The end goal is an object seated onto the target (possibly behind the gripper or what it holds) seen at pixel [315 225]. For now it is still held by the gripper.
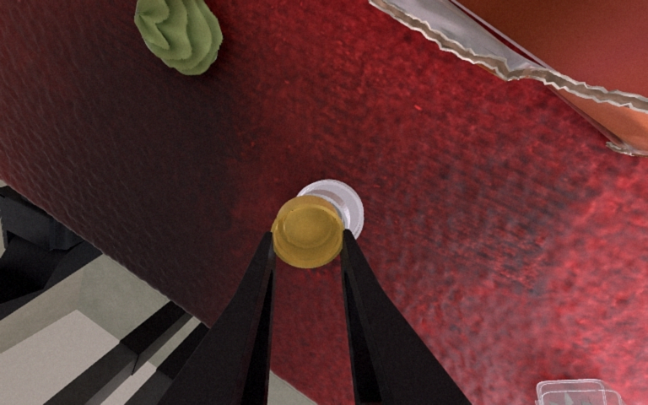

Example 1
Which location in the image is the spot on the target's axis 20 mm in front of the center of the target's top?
(303, 241)
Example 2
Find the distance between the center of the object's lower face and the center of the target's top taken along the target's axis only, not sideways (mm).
13.6 mm
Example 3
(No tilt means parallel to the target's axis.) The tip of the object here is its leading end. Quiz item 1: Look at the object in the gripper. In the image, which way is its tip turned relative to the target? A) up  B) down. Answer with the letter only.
A
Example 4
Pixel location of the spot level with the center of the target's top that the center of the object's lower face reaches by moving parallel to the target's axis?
(315, 213)
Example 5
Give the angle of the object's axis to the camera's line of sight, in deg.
28°
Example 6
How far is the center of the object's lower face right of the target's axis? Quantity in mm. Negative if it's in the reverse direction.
0.1
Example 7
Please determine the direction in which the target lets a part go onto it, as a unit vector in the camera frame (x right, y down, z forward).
[0.25, -0.29, 0.93]
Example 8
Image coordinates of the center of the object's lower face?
(307, 223)
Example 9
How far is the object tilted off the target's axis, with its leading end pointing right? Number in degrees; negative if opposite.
-18
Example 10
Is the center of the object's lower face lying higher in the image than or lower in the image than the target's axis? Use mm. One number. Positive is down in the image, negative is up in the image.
-6.3
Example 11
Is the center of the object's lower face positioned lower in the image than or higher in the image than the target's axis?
higher
